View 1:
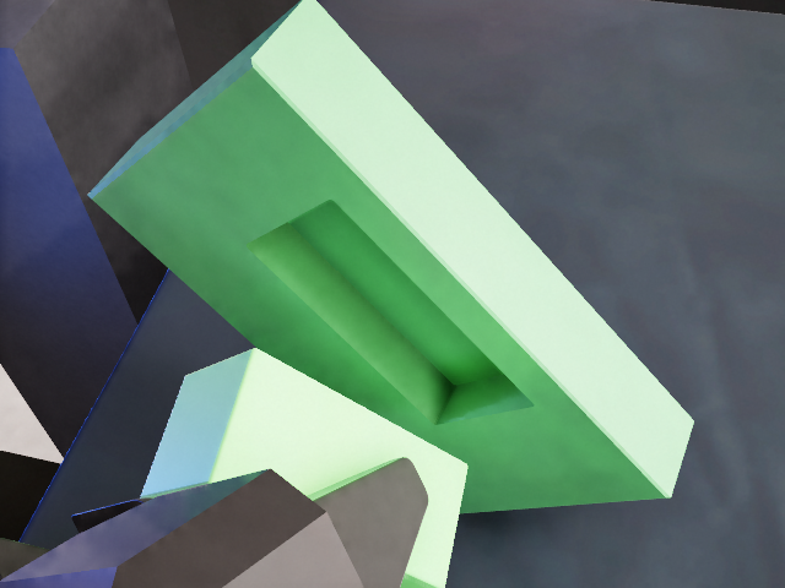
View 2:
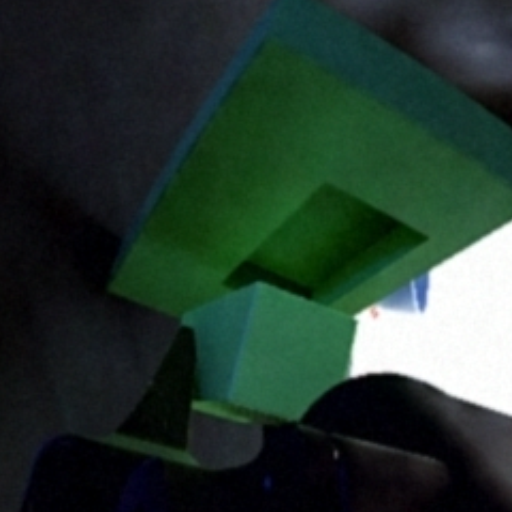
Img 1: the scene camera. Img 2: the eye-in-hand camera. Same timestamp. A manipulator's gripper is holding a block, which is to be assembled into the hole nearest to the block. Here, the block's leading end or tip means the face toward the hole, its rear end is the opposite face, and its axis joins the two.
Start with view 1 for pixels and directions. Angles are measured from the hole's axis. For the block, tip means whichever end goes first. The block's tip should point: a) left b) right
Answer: b
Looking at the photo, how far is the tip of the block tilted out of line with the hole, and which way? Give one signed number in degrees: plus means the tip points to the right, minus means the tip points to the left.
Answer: -14°
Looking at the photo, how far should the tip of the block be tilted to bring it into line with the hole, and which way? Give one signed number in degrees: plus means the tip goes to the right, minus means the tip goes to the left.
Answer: 14°
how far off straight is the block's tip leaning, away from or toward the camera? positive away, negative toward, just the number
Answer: -4°
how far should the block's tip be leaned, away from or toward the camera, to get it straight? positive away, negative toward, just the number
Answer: +4°
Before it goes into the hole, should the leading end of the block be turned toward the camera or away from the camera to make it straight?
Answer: away
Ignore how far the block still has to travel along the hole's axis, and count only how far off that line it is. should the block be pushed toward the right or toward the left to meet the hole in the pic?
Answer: toward the right
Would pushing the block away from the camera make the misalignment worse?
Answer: Yes
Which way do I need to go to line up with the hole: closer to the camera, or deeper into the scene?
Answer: Closer to the camera.
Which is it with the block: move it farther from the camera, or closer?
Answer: Move it closer to the camera, 12.8 mm.
